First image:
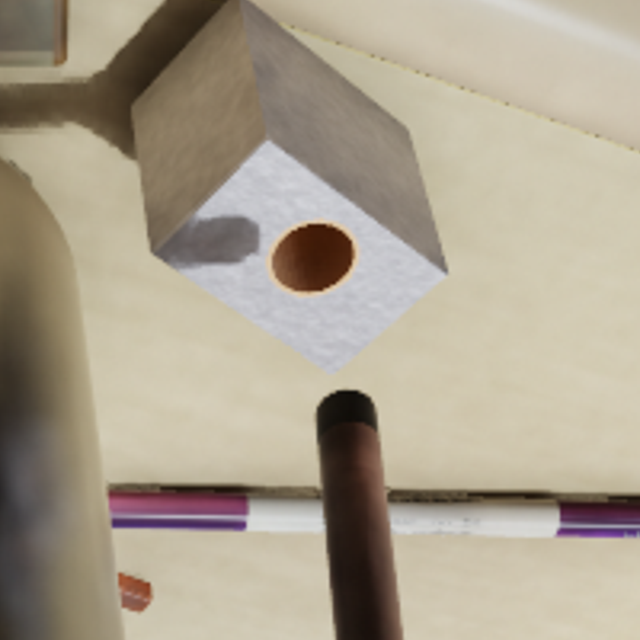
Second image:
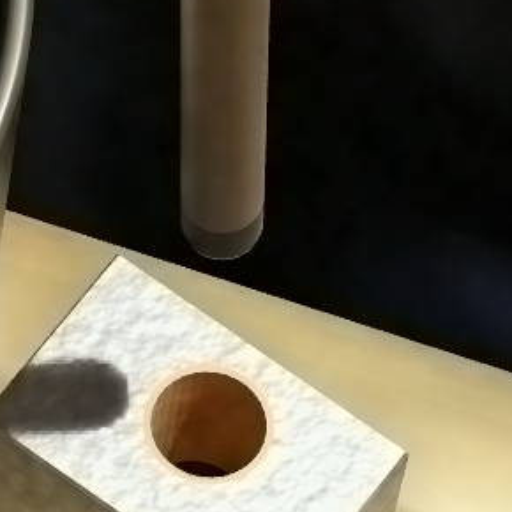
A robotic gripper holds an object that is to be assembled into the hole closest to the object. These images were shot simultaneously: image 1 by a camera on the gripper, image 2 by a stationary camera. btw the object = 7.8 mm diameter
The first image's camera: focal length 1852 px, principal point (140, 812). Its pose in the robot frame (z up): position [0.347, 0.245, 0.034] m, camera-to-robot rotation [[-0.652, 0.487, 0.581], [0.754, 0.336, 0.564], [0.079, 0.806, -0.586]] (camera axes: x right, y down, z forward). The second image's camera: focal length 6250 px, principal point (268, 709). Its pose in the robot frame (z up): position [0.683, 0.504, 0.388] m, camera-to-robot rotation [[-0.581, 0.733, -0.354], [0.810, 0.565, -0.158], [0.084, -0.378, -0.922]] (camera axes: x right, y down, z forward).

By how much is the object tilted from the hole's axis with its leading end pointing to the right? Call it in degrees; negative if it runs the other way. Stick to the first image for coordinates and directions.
4

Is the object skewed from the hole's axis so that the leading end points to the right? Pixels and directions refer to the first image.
Yes

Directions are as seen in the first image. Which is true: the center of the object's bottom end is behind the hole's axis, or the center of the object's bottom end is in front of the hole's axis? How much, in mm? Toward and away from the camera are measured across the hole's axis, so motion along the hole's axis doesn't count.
In front, 4.4 mm

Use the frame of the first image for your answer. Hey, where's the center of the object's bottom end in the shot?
(345, 408)

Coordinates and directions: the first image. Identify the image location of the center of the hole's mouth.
(313, 258)

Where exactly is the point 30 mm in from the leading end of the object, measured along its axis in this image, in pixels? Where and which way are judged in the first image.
(363, 583)

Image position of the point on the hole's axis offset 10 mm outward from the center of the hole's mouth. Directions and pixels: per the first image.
(322, 304)

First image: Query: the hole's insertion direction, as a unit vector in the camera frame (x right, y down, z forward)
[-0.08, -0.81, 0.59]

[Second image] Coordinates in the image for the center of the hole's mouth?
(208, 424)

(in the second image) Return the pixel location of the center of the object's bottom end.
(222, 226)

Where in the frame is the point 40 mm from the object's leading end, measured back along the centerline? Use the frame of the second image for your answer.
(224, 31)

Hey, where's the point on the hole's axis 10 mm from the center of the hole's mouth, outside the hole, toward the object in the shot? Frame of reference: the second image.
(216, 381)

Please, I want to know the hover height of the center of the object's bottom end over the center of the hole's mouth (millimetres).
35.6 mm

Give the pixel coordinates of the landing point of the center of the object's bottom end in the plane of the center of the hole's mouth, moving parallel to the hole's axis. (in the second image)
(194, 386)

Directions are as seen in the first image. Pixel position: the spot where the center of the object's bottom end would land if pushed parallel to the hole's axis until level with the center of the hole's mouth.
(307, 233)

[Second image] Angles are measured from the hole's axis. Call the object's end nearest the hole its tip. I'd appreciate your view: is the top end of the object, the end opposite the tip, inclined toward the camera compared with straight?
Yes

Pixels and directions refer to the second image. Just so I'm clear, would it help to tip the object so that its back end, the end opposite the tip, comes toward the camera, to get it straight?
No
